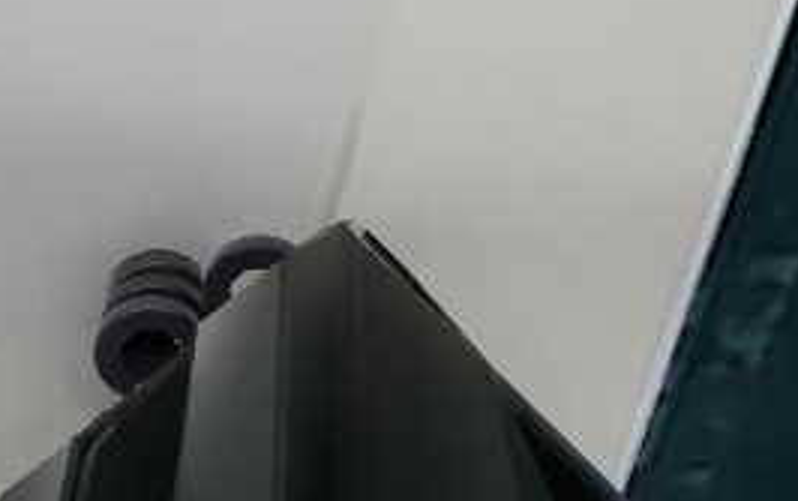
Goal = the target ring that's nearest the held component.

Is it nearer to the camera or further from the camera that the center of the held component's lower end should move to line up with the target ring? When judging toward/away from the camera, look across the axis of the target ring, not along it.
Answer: further

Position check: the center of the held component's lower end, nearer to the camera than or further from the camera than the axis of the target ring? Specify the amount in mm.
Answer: nearer, 7.1 mm

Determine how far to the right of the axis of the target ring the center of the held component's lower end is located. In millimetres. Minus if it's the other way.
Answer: 9.4

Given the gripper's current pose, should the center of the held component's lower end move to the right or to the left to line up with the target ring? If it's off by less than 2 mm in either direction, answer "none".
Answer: left

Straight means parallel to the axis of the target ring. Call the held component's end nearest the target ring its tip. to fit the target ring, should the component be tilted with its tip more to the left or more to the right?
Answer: left

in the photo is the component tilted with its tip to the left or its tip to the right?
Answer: right
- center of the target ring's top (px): (150, 356)
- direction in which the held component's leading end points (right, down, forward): [0.00, -0.43, 0.90]
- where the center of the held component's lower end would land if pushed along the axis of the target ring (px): (258, 272)
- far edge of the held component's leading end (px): (264, 336)

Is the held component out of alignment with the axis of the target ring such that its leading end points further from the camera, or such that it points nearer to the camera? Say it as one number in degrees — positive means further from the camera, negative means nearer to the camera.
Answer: 1

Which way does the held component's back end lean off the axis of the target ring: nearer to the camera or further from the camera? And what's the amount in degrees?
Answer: nearer, 1 deg
